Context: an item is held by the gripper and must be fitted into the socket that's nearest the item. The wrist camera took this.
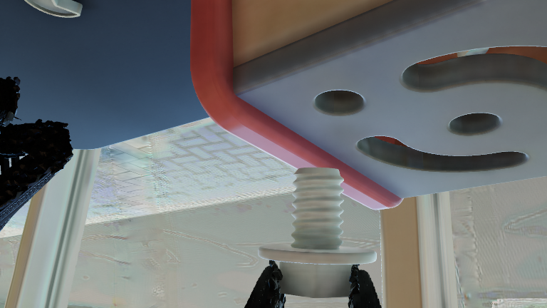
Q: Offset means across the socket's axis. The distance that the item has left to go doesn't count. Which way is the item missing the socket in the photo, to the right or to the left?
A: It's missing it to the left.

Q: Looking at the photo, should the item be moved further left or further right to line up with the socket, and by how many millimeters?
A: Further right, 6.3 mm

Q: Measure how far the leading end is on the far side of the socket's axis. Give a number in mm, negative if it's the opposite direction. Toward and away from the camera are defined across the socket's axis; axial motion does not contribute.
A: -2.3

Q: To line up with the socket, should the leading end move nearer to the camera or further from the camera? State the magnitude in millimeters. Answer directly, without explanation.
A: Further, 2.3 mm

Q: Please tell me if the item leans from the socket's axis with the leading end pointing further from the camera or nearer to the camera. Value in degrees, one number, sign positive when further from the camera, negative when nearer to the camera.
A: -15

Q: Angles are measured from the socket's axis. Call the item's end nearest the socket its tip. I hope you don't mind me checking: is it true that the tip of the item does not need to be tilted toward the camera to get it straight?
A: Yes

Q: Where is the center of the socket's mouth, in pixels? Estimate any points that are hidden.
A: x=338, y=103

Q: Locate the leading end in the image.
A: x=317, y=169

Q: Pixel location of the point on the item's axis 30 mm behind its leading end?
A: x=315, y=272

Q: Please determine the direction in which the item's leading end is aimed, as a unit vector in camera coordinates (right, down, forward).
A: [0.03, -0.99, 0.13]

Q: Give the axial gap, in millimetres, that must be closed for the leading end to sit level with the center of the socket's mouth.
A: 23.6 mm

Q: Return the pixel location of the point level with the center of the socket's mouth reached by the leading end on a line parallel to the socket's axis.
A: x=318, y=99
